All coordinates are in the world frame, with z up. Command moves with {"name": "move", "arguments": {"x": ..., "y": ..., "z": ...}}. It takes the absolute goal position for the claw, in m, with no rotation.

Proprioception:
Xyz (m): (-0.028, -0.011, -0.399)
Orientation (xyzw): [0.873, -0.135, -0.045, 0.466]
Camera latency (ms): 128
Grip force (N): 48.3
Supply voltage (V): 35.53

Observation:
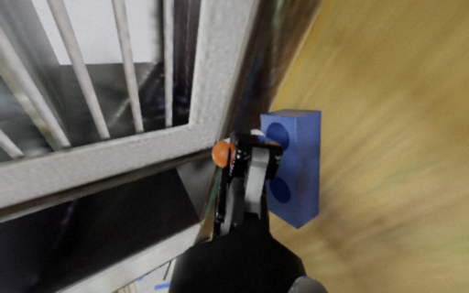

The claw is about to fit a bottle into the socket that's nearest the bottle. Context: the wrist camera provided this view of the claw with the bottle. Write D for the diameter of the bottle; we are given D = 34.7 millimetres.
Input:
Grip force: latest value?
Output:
48.3 N
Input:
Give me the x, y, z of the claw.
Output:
(-0.028, -0.011, -0.399)
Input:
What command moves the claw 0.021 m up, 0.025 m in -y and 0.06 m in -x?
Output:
{"name": "move", "arguments": {"x": -0.088, "y": -0.036, "z": -0.378}}
